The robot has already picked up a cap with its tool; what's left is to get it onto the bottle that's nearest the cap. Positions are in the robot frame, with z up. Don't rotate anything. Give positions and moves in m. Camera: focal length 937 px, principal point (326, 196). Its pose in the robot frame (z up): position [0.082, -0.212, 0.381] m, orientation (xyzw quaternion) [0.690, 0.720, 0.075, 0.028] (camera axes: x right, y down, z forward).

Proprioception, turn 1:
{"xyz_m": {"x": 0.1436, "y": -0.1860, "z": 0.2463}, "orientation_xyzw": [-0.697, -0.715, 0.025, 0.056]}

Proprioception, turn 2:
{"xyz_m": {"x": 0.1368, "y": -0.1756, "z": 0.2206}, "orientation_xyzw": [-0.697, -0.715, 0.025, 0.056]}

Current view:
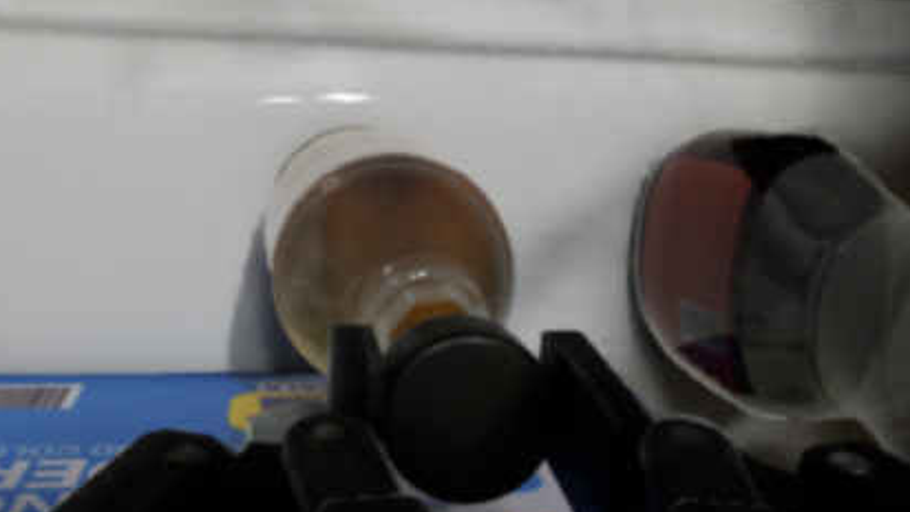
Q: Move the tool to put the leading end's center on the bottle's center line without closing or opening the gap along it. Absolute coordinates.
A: {"x": 0.1384, "y": -0.1726, "z": 0.2206}
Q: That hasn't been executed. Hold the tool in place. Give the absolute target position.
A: {"x": 0.1368, "y": -0.1756, "z": 0.2206}
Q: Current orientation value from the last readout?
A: [-0.697, -0.715, 0.025, 0.056]
